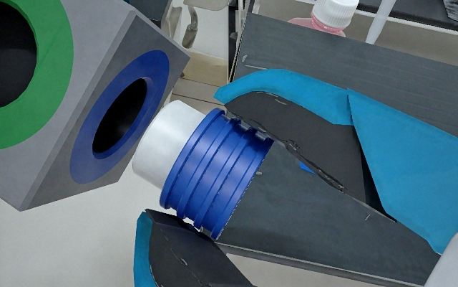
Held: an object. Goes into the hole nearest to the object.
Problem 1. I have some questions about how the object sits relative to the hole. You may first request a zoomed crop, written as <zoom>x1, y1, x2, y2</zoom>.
<zoom>70, 27, 330, 287</zoom>
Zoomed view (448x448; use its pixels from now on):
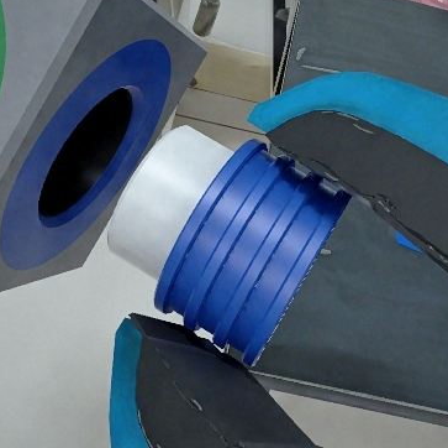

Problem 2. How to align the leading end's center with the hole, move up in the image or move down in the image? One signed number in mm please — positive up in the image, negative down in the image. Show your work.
Leading end at (148, 188), hole at (93, 157)
Gap along the axis ≈ 13.9 mm
Pushed straight in, it lands at (96, 154)
Its miss has a component of 3.9 px up in the image
Scale that way ≈ 4.59 px/mm
Offset = 3.9 / 4.59 = 0.8 mm
So: -0.8

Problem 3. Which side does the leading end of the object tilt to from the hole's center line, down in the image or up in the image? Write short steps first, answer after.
Leading end at (148, 188)
30 mm back along its center line: (267, 258)
If it were straight, that would be at (264, 262)
The difference has a component of 4.8 px up in the image
At about 4.72 px/mm, that's 4.8 / 4.72 = 1.0 mm
Its back end leans asin(1.0 / 30) = 2° that way, so its leading end points down in the image
So: down

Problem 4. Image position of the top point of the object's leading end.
(186, 125)

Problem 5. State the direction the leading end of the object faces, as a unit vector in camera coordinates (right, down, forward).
[-0.86, -0.50, 0.10]

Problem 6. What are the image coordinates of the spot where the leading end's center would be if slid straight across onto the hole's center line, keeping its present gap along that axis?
(146, 191)

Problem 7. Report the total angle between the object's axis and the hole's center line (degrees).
2°
